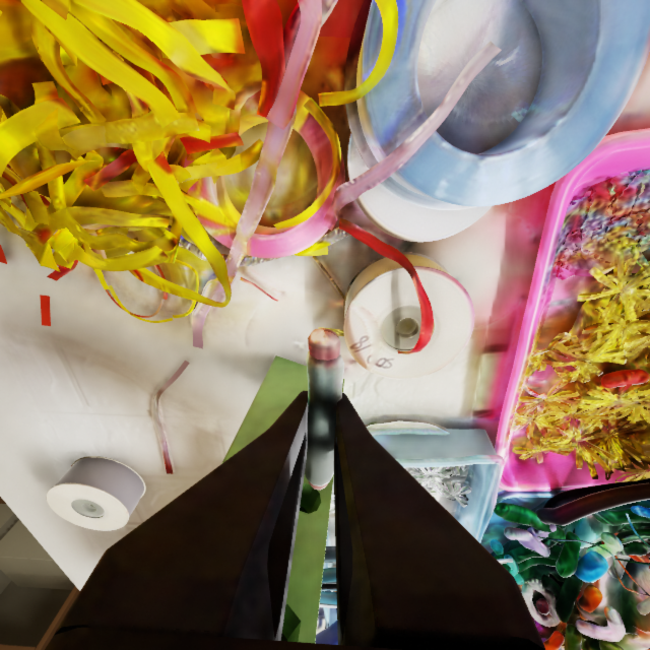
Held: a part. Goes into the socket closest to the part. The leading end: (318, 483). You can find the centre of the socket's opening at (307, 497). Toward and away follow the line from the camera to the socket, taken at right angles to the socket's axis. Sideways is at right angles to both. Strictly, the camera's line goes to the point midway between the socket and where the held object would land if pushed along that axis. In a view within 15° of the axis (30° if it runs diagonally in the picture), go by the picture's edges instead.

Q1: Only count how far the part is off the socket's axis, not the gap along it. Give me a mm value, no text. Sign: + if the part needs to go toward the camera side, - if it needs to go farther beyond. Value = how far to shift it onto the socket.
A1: 0.8
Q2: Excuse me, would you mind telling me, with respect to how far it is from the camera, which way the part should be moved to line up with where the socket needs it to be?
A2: Nearer the camera
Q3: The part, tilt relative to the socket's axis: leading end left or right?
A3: Right
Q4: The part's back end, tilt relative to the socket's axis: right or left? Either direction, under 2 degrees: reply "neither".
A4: Left
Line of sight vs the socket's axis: 33 degrees
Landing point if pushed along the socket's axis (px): (311, 498)
